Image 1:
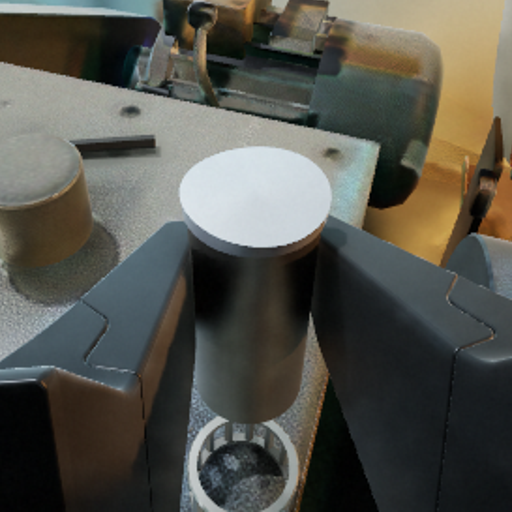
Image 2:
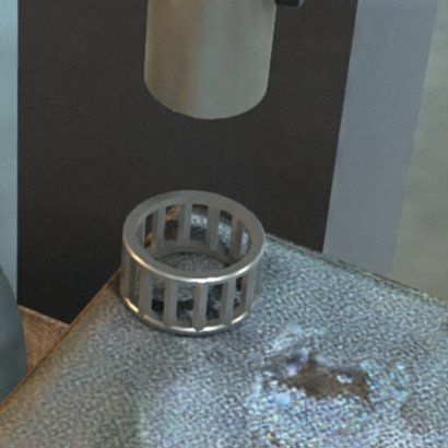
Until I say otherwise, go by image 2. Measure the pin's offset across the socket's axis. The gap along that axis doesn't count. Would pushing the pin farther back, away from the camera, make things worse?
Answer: No
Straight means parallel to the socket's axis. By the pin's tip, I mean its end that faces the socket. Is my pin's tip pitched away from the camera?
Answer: Yes.
